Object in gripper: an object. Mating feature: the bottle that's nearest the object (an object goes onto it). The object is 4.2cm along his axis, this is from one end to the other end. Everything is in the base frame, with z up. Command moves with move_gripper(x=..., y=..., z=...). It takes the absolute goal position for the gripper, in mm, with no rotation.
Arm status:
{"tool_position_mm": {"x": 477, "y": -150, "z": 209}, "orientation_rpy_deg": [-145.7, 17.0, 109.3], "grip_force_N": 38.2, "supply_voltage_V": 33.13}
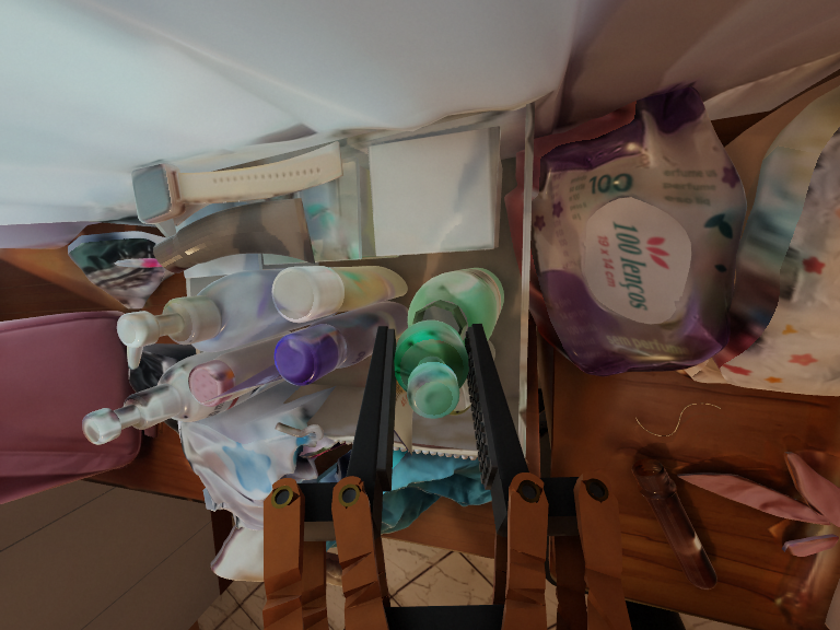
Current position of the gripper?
{"x": 477, "y": -150, "z": 209}
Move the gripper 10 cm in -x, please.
move_gripper(x=377, y=-150, z=209)
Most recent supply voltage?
33.13 V
